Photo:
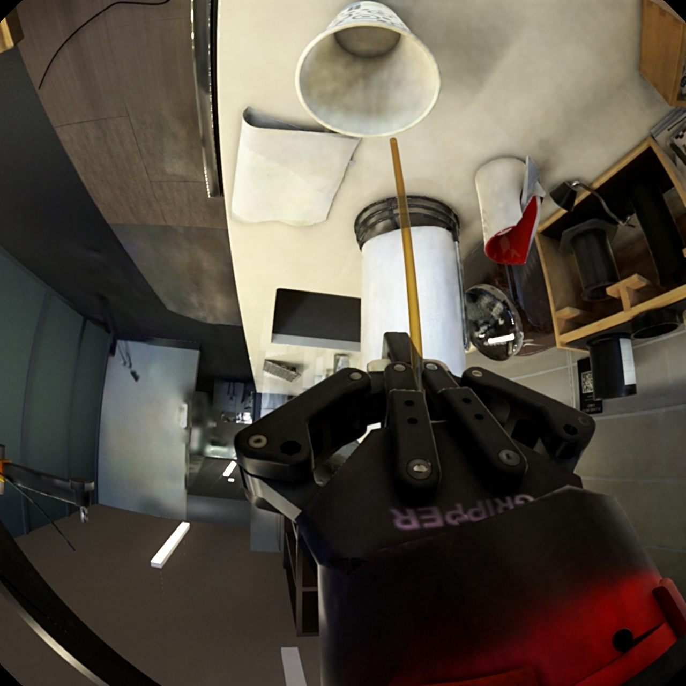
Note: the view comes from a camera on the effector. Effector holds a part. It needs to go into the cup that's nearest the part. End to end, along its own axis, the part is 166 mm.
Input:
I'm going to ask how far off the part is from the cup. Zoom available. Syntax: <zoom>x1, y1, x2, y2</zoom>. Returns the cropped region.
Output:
<zoom>270, 0, 570, 300</zoom>
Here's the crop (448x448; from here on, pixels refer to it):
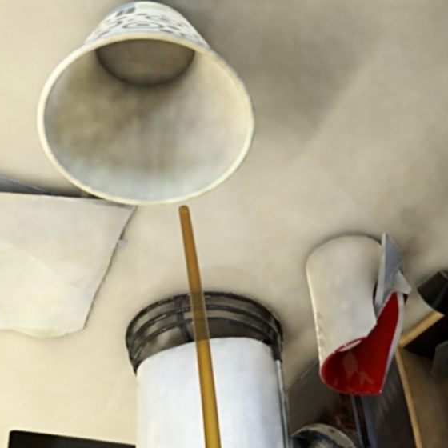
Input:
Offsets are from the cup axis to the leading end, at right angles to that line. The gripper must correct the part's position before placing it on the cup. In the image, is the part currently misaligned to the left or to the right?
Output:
To the right
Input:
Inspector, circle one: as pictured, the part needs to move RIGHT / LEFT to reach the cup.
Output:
Left
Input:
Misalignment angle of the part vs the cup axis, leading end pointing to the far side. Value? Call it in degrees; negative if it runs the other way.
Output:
4
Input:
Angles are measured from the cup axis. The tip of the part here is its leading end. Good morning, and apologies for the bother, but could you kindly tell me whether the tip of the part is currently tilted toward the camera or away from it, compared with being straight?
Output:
Away
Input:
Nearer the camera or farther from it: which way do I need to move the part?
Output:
Nearer the camera.
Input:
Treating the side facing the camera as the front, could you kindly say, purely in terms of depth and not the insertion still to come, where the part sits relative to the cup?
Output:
Behind it
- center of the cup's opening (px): [147, 128]
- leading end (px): [183, 208]
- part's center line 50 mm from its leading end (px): [195, 284]
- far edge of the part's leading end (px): [183, 212]
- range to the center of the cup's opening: 21.6 cm
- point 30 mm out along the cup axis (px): [148, 165]
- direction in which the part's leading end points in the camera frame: [0.01, -0.94, 0.34]
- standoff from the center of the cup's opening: 16.5 mm
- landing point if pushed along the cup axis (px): [181, 186]
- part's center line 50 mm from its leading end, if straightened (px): [190, 291]
